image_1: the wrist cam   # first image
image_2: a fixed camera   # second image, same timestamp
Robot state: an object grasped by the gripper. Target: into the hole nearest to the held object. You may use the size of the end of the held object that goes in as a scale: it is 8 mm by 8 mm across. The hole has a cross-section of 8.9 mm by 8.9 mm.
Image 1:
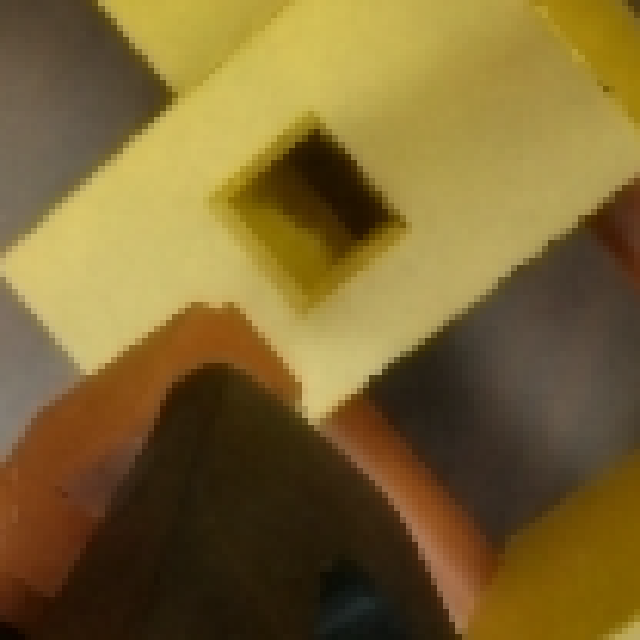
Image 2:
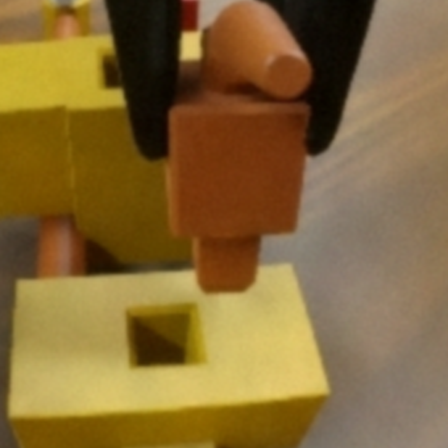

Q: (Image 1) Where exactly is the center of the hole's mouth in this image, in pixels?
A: (305, 215)

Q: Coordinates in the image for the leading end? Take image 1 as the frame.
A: (231, 356)

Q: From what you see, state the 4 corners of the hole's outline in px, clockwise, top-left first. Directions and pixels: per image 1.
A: (213, 203), (310, 119), (401, 227), (301, 307)

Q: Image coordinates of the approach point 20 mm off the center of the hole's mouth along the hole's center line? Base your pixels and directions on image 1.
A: (211, 300)

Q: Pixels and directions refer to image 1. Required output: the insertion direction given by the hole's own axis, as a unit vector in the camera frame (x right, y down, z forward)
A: [0.34, -0.29, 0.90]

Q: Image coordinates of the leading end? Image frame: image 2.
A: (222, 280)

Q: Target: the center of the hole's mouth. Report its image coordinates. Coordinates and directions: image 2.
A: (165, 335)

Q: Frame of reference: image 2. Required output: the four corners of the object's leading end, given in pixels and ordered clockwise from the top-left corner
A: (196, 266), (242, 264), (249, 296), (200, 298)

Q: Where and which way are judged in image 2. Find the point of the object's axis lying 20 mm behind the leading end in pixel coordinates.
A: (229, 156)

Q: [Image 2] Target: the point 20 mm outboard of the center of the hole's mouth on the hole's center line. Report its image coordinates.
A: (172, 238)

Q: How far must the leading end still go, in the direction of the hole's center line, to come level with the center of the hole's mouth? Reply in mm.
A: 6.4 mm

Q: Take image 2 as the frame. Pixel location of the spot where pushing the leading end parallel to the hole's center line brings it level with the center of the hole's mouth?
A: (217, 308)

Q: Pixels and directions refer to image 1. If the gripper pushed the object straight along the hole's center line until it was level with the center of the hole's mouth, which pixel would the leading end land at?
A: (260, 327)

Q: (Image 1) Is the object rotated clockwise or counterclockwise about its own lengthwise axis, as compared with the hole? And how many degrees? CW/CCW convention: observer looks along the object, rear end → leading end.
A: 4 deg clockwise

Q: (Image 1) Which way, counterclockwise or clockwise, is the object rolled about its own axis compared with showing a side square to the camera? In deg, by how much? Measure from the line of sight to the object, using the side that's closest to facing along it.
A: 28 deg clockwise

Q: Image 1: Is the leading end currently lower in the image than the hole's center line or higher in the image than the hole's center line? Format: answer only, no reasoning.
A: lower

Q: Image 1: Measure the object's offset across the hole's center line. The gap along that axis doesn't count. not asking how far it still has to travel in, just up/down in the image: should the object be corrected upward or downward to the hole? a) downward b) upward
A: b

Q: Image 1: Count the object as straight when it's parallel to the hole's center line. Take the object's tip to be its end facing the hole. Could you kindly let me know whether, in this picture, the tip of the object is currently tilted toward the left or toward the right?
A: The tip is tilted toward the left.

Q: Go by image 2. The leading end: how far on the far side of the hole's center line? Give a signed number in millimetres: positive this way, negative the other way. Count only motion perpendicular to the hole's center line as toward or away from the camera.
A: 6.0

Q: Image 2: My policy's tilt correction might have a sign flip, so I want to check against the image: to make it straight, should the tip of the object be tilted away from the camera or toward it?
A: The tip should be tilted away from the camera.

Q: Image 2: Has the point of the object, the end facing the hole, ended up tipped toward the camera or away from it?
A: Toward the camera
